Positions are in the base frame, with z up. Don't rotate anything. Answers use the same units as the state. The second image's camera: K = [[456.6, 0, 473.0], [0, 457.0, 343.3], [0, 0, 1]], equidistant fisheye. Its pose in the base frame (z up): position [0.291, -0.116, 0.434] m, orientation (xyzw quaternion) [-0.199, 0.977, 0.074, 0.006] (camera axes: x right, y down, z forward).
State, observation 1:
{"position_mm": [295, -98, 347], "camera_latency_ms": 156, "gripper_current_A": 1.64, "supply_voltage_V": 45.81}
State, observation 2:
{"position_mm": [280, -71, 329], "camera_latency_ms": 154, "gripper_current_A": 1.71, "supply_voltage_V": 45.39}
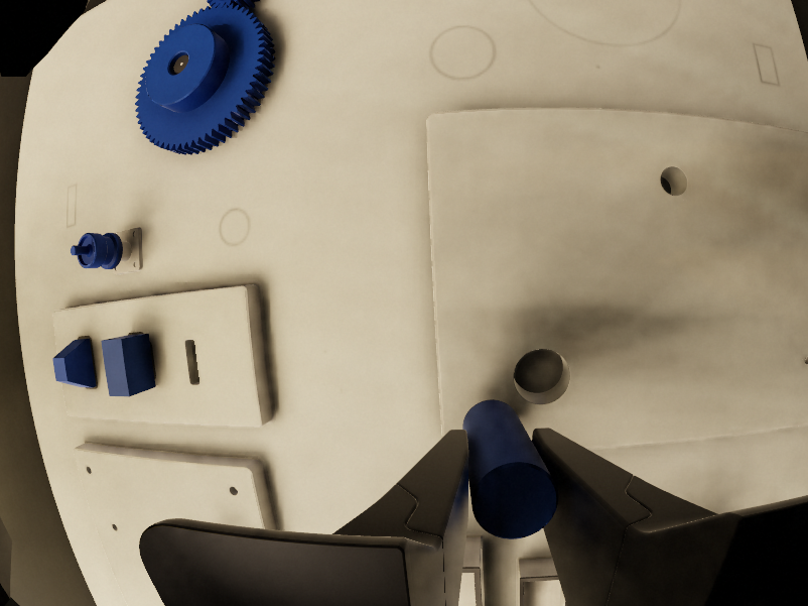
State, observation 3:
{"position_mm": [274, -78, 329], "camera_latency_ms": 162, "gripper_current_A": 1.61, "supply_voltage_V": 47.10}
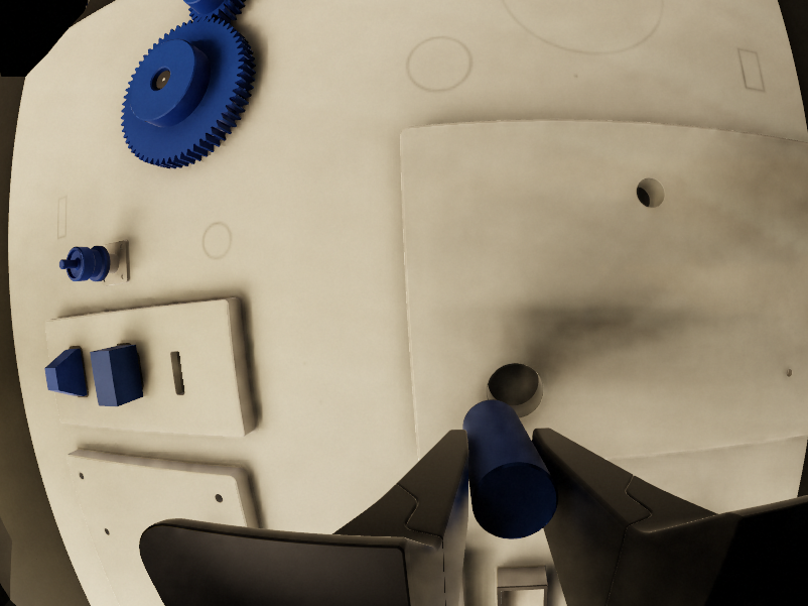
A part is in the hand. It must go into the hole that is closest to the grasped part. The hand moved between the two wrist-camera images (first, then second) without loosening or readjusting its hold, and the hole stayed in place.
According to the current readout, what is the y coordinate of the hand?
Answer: -78

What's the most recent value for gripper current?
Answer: 1.61 A

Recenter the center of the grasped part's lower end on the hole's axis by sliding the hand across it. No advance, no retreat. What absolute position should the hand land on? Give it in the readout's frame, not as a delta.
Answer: [271, -89, 329]
